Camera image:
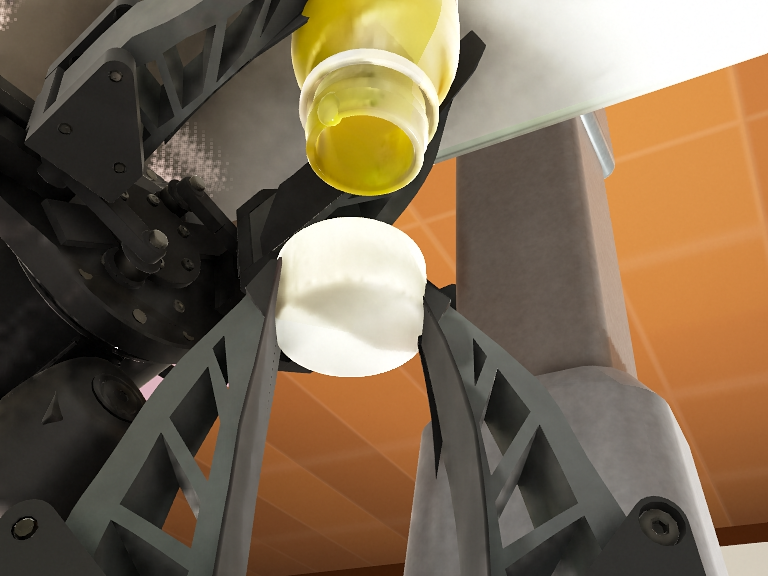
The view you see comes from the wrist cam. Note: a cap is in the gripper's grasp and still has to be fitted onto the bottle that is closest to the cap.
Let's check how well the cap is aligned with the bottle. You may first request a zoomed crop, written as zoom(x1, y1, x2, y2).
zoom(210, 40, 570, 400)
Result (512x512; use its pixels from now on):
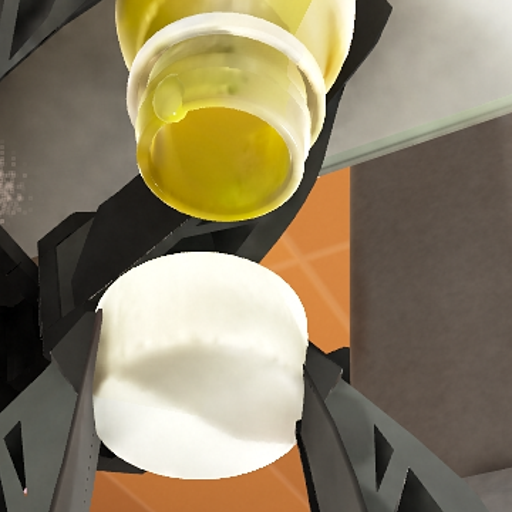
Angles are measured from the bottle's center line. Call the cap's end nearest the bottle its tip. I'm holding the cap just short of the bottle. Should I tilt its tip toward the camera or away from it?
Toward the camera.
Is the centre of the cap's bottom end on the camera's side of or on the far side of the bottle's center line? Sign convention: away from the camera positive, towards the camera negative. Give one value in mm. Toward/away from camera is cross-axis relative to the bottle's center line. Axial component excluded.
11
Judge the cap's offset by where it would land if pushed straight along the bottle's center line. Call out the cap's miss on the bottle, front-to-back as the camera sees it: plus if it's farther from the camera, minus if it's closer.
+11 mm
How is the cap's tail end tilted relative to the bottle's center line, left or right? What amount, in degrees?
right, 4°
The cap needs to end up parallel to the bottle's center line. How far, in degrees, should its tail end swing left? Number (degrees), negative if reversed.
4
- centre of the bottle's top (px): [215, 163]
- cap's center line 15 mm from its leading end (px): [200, 407]
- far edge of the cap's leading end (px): [194, 398]
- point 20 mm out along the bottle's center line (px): [205, 261]
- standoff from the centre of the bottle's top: 24 mm
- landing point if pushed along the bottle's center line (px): [212, 214]
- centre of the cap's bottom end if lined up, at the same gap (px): [203, 280]
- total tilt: 8°
